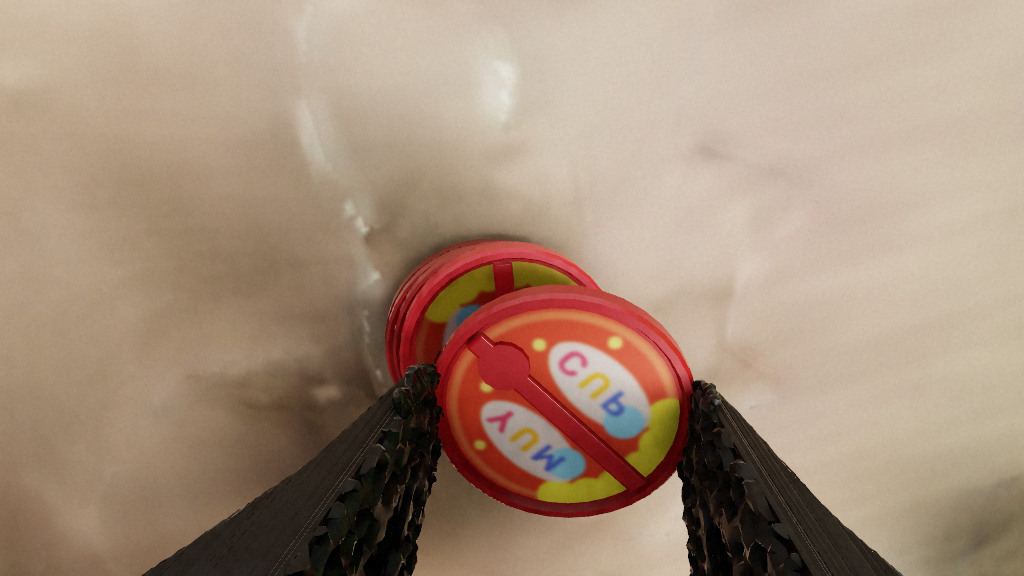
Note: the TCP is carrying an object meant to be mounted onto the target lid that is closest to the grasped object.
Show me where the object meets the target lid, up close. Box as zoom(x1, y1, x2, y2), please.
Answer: zoom(230, 86, 720, 576)
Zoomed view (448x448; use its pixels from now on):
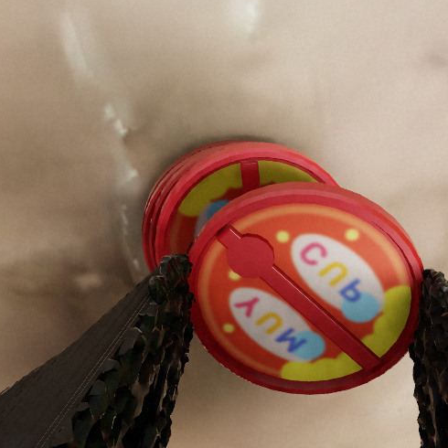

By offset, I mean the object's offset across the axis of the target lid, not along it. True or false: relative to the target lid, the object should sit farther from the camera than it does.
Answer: False

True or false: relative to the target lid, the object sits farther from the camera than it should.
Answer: True

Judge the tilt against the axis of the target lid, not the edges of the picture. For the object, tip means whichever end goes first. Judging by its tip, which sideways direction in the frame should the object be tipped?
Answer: Left

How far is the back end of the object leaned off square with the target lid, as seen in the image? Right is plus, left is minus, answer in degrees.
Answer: -15°

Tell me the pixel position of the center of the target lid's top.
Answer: (257, 246)

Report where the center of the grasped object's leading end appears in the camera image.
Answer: (302, 291)

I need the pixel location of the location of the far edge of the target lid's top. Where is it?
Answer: (289, 325)

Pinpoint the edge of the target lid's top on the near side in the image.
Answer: (220, 155)

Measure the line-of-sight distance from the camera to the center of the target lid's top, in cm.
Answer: 12.2 cm

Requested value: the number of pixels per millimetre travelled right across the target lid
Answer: 4.1

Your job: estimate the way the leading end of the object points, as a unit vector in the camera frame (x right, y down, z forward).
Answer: [0.11, -0.39, 0.92]

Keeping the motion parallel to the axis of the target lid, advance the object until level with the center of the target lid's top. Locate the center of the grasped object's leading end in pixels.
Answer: (283, 249)
